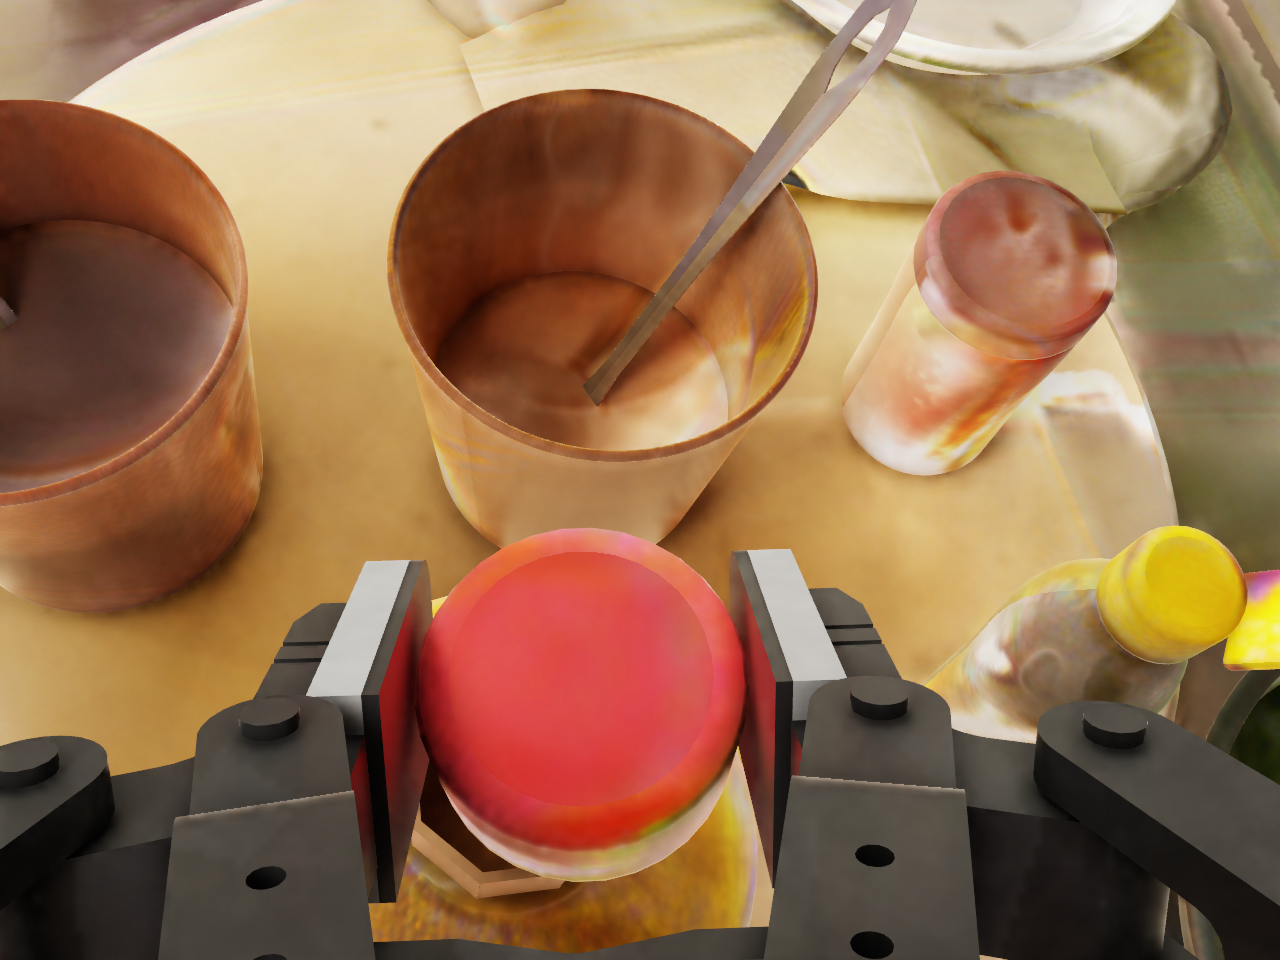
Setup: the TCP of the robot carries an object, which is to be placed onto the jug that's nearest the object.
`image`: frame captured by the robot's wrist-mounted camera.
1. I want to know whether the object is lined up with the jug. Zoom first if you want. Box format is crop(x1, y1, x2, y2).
crop(230, 380, 810, 960)
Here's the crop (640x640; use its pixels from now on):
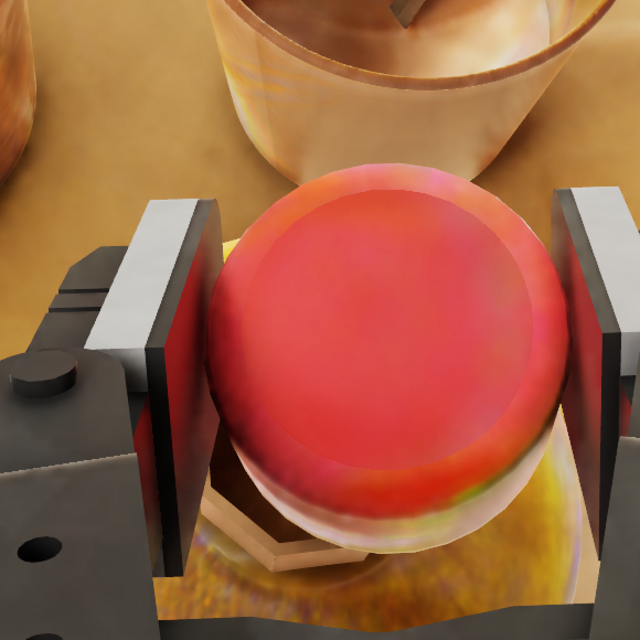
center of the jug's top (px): [313, 431]
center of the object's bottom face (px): [392, 385]
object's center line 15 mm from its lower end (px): [389, 344]
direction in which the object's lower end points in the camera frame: [-0.02, 0.44, 0.90]
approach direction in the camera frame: [-0.13, 0.40, 0.91]
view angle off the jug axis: 12 degrees
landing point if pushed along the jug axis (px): [376, 426]
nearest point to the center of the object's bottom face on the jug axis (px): [322, 390]
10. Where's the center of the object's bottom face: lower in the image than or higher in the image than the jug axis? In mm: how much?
higher, 0.7 mm
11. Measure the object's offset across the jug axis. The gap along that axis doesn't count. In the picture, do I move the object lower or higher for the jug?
Move it lower in the picture.
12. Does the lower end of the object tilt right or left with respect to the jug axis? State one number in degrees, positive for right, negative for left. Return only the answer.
6
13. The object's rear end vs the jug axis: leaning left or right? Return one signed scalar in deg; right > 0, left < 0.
-6
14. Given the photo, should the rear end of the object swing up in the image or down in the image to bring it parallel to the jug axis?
down
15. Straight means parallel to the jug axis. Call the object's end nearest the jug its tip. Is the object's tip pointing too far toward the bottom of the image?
Yes
